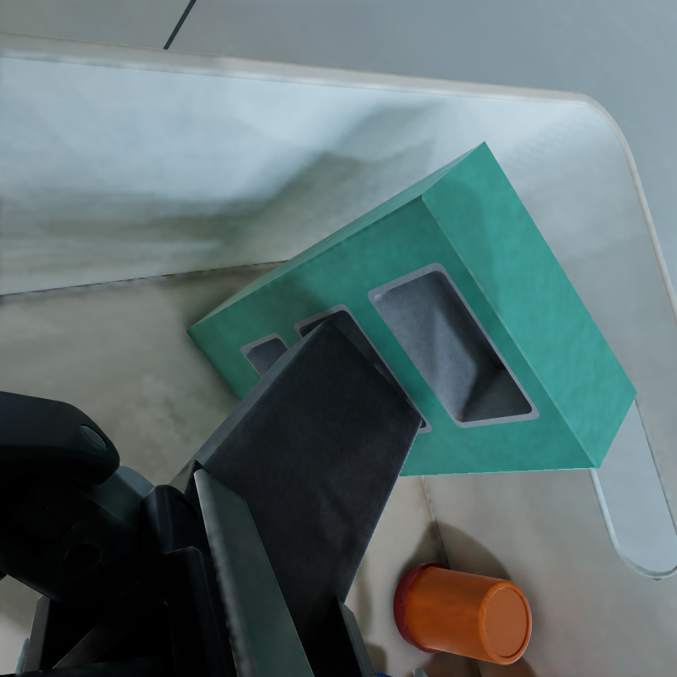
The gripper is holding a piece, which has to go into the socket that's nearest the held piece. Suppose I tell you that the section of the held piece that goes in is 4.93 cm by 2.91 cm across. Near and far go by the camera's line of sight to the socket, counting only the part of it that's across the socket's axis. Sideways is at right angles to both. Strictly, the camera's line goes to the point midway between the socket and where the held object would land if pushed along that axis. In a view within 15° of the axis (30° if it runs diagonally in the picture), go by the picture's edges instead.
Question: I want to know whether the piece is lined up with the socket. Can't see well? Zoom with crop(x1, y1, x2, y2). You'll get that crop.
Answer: crop(160, 220, 510, 570)
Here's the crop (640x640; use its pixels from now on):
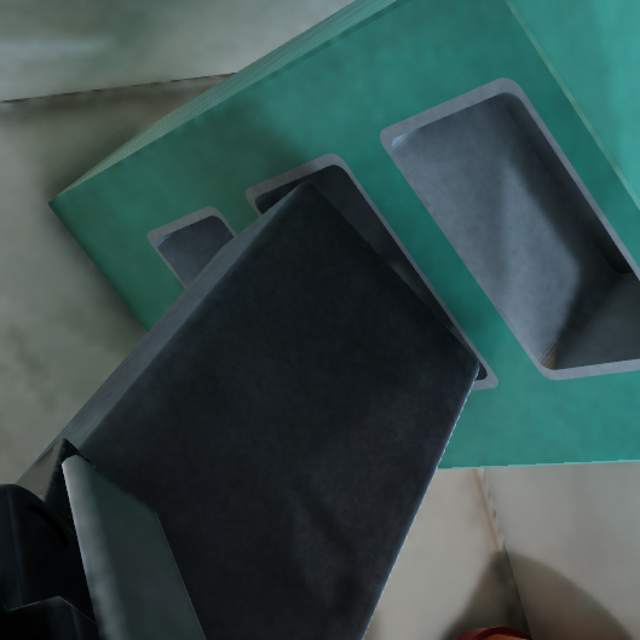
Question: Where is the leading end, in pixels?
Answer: (351, 302)
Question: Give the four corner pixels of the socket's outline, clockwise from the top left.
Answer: (250, 198), (339, 161), (492, 378), (391, 391)
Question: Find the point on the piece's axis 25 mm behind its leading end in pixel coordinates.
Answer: (301, 380)
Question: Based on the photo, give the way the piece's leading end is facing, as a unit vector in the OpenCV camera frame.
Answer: [0.37, -0.49, 0.79]
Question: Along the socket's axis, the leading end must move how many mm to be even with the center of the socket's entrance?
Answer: 5 mm
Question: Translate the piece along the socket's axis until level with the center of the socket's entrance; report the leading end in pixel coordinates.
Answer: (366, 286)
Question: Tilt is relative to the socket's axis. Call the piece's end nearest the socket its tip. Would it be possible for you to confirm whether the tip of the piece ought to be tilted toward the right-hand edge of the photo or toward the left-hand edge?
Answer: It ought to be tilted toward the right-hand edge.
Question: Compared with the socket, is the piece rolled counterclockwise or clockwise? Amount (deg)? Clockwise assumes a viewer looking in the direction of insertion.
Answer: 8° counterclockwise
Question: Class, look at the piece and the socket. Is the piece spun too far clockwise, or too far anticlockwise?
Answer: anticlockwise
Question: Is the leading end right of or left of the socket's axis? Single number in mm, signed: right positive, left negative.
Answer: 0
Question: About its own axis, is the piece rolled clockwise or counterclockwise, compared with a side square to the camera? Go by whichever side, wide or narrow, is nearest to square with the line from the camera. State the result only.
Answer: clockwise
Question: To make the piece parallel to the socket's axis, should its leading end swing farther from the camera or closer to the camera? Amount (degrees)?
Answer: 17° closer
